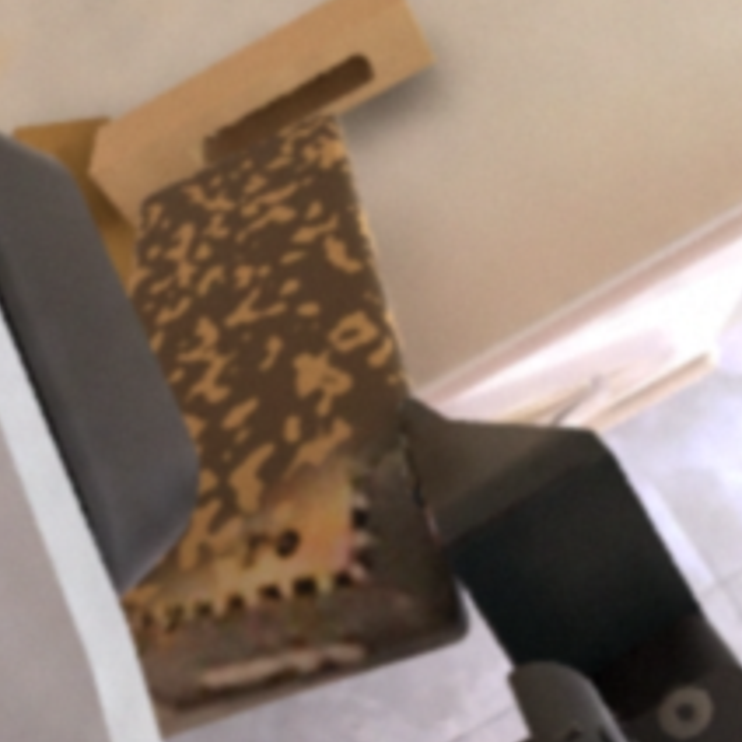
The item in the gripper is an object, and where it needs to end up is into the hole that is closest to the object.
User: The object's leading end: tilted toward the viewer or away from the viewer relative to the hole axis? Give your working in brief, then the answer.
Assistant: If it were straight, the object would be seen about 31° from end-on
It's seen about 37° from end-on
Its back end leans 37 - 31 = 6° away from the viewer, so its leading end points toward the viewer
=> toward
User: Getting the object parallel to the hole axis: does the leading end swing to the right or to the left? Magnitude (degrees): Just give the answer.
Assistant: 4° left
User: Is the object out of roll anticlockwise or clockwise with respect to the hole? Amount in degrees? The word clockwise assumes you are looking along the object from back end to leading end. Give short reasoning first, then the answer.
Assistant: Across its leading end, its midline runs from (148, 205) to (336, 117)
Matched to the hole, that would run from (149, 206) to (335, 115)
So it's rolled about 1° clockwise
=> 1° clockwise
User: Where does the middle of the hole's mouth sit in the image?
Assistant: (281, 113)
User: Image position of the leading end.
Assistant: (240, 162)
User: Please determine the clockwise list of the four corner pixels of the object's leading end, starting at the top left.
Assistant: (140, 195), (329, 105), (342, 128), (156, 215)
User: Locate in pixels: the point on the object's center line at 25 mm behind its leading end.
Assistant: (242, 208)
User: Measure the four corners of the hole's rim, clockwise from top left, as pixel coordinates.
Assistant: (185, 148), (362, 50), (377, 78), (203, 173)
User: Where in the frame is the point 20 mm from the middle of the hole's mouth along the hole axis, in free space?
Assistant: (288, 137)
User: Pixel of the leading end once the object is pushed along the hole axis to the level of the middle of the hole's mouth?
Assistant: (235, 124)
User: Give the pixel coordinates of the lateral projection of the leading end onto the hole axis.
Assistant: (291, 149)
